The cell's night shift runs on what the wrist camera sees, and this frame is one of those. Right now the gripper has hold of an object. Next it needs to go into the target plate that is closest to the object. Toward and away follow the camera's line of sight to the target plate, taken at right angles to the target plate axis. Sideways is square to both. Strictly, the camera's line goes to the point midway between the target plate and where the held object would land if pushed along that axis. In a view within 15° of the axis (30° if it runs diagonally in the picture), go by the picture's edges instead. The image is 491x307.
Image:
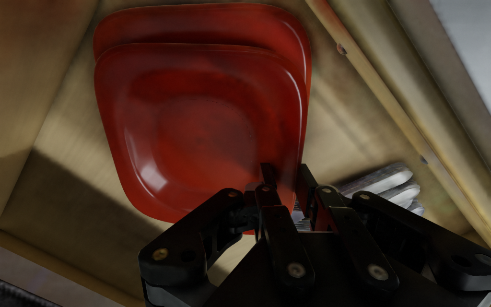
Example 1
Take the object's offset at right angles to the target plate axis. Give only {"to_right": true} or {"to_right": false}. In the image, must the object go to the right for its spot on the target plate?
{"to_right": false}
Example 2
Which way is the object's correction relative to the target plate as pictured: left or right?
Left
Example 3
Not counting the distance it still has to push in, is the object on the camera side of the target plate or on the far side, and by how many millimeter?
On the far side, 14 mm.
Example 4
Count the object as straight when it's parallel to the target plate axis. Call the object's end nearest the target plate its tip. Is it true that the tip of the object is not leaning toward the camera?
Yes
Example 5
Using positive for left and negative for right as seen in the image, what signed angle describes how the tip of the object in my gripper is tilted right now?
-6°
